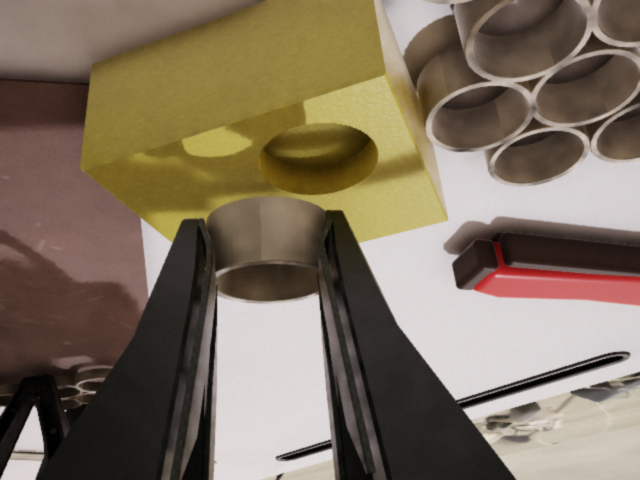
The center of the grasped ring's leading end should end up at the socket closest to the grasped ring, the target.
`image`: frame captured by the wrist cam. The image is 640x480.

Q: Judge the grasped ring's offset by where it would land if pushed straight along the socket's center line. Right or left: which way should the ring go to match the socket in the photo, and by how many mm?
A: Right, 11.4 mm

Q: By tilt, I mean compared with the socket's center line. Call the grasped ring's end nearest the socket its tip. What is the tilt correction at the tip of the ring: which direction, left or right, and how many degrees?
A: Left, 1.6°

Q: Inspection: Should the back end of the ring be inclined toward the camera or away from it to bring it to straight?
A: The back end should be inclined 6.5° toward the camera.

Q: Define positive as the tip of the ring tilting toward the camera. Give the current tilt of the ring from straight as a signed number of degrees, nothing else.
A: 6.5

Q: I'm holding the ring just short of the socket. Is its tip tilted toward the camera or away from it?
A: Toward the camera.
